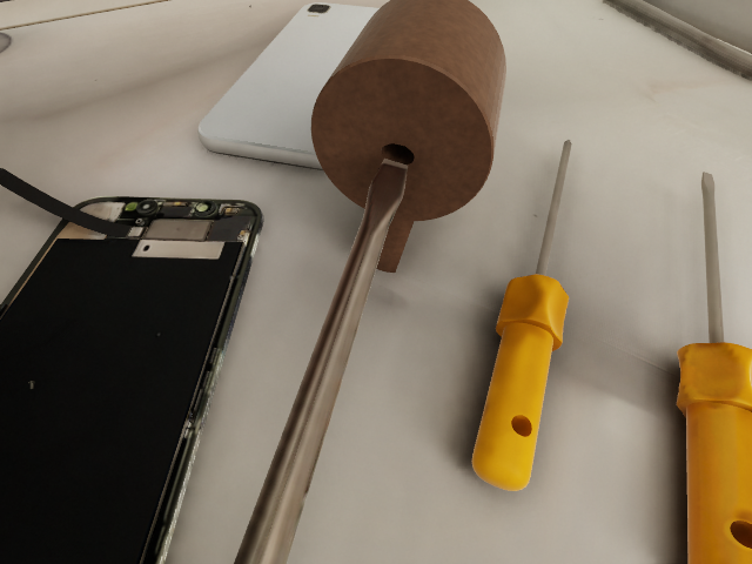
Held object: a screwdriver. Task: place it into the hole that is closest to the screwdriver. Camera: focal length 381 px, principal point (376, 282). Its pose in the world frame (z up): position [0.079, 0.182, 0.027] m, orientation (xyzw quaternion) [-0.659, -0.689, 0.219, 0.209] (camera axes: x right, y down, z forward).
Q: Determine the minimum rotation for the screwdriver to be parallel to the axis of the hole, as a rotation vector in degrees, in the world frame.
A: [1, 3, -3]
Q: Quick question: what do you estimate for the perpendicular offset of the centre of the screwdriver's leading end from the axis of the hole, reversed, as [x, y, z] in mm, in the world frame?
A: [-0.1, -0.5, -0.4]
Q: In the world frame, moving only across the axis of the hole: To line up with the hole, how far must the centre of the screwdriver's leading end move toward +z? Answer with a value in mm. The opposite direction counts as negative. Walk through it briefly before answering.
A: Move to the right ≈ -0.4 mm, along [0.22, 0.94, -0.26]
Move away from the viewer ≈ 0.5 mm, along [-0.06, -0.26, -0.96]
z: -0.4 × -0.26 + 0.5 × -0.96 = -0.4 mm
So: -0.4
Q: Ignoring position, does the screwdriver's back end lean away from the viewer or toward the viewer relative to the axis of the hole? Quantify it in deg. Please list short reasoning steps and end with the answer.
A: Leading end at (395, 163)
50 mm back along its center line: (331, 353)
If it were straight, that would be at (320, 358)
The difference has a component of 8.4 px toward the viewer
At about 2.4 px/mm, that's 8.4 / 2.4 = 3.5 mm
Its back end leans asin(3.5 / 50) = 4° that way, so its leading end points away from the viewer
So: toward, 4 deg
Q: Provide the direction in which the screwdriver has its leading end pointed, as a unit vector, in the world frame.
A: [-0.98, 0.18, -0.06]
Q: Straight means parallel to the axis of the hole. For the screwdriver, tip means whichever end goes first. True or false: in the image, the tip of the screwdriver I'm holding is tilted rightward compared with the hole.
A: False
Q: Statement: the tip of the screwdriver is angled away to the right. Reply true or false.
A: false
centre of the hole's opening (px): (397, 154)
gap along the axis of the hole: 3.7 mm
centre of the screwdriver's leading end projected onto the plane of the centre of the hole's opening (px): (399, 153)
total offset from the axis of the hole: 0.7 mm
